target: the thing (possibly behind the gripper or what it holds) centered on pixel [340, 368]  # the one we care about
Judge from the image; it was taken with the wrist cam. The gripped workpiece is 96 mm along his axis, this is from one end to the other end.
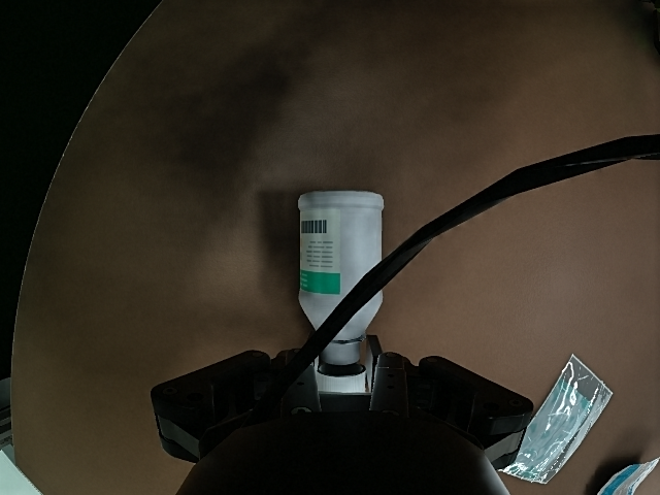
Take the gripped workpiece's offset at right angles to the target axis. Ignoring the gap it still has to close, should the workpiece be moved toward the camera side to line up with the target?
Yes
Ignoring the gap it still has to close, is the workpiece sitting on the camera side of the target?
No
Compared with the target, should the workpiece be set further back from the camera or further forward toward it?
Further forward
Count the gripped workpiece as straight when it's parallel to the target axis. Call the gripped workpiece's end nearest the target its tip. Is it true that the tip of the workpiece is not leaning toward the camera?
Yes
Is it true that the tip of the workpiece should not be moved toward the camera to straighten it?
No
